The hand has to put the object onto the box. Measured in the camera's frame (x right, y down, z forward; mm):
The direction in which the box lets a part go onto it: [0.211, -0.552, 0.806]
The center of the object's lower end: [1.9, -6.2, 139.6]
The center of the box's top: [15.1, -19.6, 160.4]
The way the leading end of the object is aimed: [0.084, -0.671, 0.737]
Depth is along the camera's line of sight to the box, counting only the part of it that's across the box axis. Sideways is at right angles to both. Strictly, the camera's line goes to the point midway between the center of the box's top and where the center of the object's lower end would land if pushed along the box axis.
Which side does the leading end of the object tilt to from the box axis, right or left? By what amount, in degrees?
Left, 9 deg
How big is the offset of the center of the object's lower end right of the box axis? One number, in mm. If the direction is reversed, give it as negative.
-7.7
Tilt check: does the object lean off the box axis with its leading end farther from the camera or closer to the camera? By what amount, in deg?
Closer, 6 deg
